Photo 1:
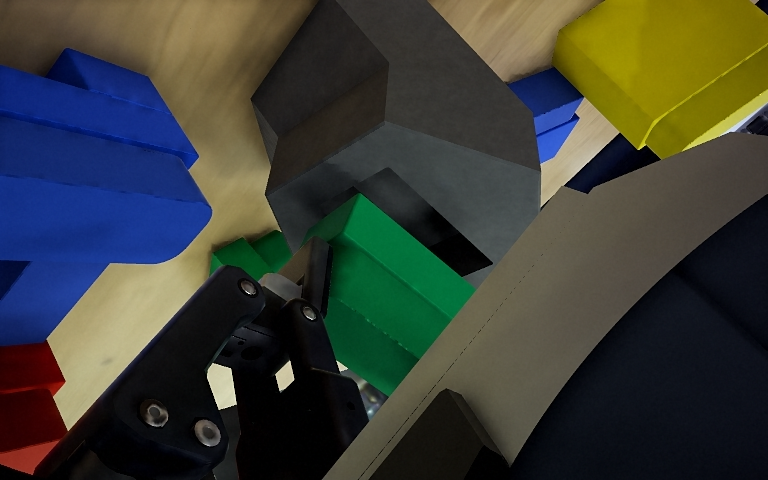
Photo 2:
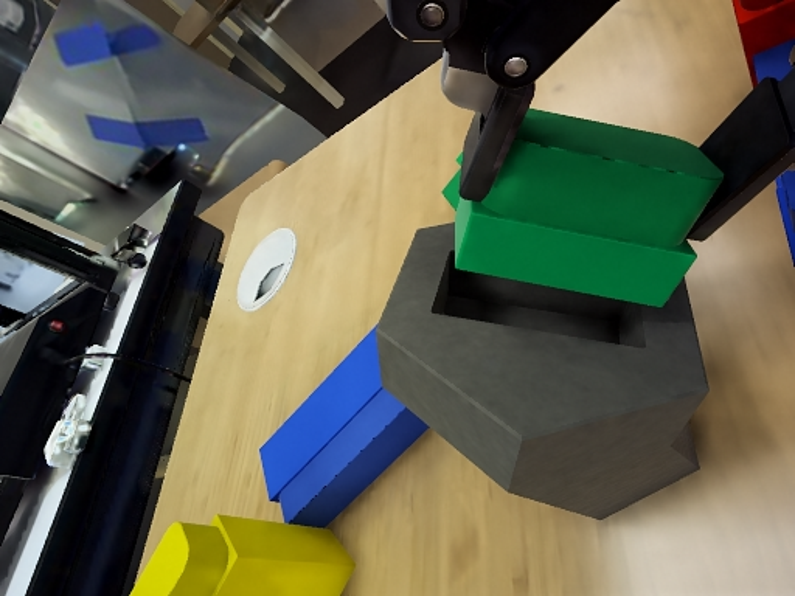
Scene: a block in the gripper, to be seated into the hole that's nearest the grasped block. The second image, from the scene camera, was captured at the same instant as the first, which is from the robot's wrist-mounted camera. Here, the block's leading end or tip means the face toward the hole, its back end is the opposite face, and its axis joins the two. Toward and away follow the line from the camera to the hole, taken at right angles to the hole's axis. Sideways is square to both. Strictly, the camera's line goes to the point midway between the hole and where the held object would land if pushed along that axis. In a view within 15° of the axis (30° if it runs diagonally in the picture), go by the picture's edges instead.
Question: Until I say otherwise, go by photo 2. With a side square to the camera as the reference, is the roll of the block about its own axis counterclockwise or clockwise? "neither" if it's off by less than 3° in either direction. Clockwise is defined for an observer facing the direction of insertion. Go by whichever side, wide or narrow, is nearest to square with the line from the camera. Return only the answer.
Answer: counterclockwise
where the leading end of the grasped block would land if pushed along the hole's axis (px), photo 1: [399, 236]
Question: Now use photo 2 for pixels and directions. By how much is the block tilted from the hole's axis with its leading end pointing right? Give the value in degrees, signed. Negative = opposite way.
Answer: -10
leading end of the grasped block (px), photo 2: [551, 258]
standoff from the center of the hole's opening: 13 mm
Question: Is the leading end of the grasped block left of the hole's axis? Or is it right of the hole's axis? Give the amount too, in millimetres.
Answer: right, 2 mm
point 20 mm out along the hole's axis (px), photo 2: [547, 246]
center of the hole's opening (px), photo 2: [536, 293]
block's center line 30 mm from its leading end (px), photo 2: [591, 171]
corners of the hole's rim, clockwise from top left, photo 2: [450, 250], [637, 275], [646, 349], [430, 312]
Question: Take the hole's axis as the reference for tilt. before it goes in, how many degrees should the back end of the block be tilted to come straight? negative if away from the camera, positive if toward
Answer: +7°
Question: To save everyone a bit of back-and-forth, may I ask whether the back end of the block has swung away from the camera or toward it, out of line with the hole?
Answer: Away
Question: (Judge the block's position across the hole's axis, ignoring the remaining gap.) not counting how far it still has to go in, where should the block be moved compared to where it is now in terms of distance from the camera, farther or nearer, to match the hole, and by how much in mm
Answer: nearer, 3 mm
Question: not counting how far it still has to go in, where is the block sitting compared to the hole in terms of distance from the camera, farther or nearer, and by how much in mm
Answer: farther, 3 mm
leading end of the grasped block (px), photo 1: [397, 264]
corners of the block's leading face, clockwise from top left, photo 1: [307, 230], [359, 191], [488, 298], [429, 324]
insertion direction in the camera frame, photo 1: [0.06, -0.77, 0.64]
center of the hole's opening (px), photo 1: [409, 236]
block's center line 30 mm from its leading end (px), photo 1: [376, 330]
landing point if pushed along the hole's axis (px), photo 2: [544, 289]
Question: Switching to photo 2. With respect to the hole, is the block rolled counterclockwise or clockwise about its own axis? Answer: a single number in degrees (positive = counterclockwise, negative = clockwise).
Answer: 10
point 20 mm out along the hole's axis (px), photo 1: [407, 279]
